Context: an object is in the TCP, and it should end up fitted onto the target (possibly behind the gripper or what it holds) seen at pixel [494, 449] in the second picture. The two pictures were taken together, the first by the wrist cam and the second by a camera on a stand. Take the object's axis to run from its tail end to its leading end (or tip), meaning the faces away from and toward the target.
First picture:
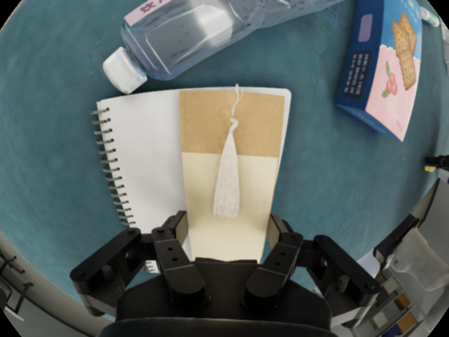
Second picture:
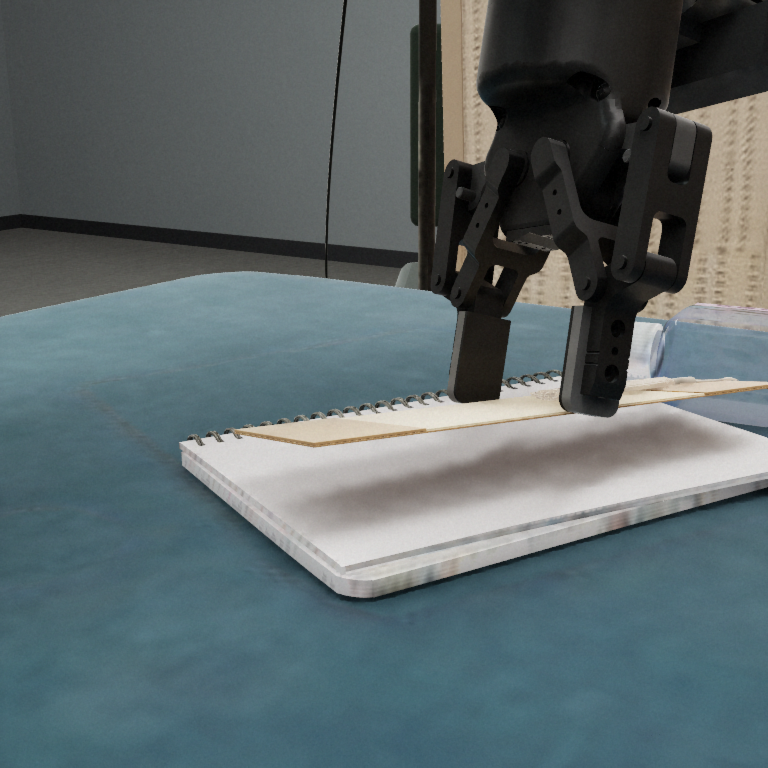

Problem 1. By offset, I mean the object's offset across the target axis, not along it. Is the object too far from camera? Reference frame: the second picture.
No

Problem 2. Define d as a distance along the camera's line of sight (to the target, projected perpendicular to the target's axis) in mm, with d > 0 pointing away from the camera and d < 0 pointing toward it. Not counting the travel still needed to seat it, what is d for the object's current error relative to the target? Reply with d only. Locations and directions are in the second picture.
-17

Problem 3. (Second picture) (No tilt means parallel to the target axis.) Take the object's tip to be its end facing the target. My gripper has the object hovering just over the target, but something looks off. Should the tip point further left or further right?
Further left.

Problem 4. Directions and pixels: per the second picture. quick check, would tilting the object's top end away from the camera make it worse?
yes

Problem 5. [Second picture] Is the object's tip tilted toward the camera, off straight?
Yes.

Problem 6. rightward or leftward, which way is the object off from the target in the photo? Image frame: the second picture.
rightward

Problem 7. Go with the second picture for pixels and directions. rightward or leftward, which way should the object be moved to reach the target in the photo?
leftward

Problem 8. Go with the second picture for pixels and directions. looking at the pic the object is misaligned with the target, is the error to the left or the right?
to the right
